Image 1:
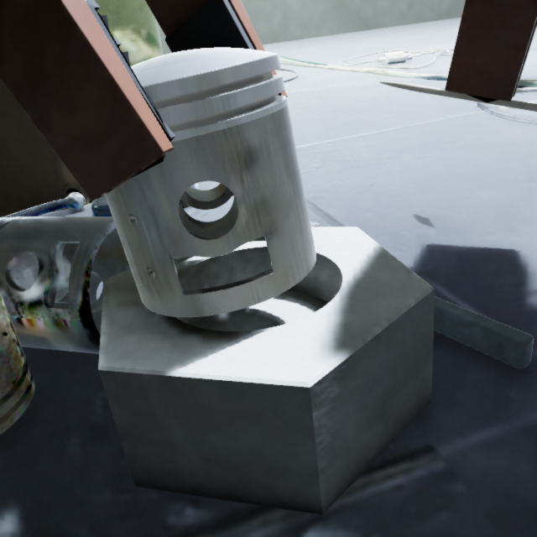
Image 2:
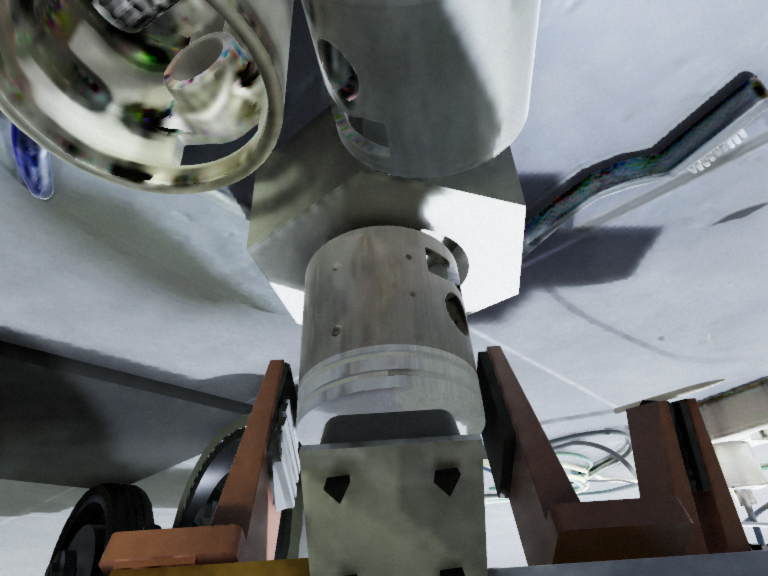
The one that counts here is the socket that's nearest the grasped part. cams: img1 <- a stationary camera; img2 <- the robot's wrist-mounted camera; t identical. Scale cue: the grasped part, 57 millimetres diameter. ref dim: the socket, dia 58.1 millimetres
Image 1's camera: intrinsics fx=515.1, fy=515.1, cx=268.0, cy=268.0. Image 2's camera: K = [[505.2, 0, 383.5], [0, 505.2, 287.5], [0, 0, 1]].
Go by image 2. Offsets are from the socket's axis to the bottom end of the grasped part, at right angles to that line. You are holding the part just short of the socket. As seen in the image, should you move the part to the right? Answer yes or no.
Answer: Yes
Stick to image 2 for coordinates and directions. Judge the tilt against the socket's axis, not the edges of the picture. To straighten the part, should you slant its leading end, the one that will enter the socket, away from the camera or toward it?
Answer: toward
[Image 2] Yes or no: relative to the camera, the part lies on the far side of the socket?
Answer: No
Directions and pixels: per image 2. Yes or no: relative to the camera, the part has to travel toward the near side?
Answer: No
